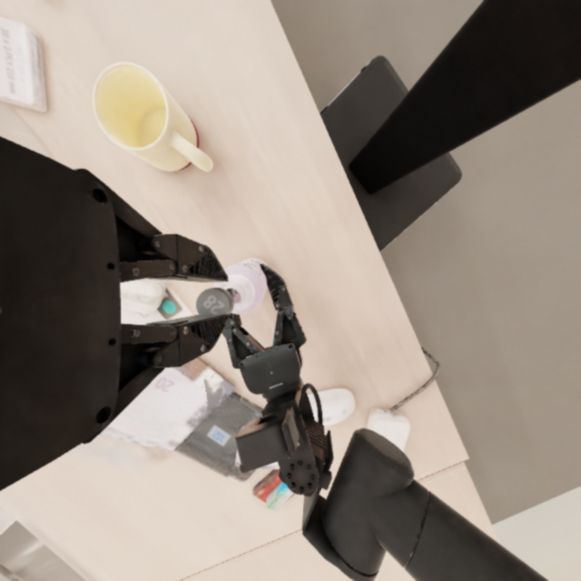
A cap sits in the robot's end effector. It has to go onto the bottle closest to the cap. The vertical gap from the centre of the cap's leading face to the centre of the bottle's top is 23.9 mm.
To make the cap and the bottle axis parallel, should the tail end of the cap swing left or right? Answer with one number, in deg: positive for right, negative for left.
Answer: -5
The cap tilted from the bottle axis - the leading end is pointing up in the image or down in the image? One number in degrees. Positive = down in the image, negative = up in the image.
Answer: 14
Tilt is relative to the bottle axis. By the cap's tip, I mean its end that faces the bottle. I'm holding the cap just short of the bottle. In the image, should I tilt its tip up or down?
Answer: Up
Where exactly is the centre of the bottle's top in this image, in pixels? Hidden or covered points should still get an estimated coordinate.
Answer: [231, 298]
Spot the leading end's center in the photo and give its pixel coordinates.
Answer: [217, 303]
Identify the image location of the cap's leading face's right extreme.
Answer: [234, 303]
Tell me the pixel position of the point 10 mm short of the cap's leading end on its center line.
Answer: [215, 304]
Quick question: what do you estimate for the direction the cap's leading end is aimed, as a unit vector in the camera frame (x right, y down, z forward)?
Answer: [-0.10, 0.02, 0.99]
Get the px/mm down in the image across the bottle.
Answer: 0.9
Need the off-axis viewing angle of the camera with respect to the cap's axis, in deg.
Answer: 13°
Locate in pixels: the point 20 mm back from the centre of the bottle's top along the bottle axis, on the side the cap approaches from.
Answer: [225, 303]
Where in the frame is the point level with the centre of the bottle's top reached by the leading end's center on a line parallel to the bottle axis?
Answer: [224, 297]
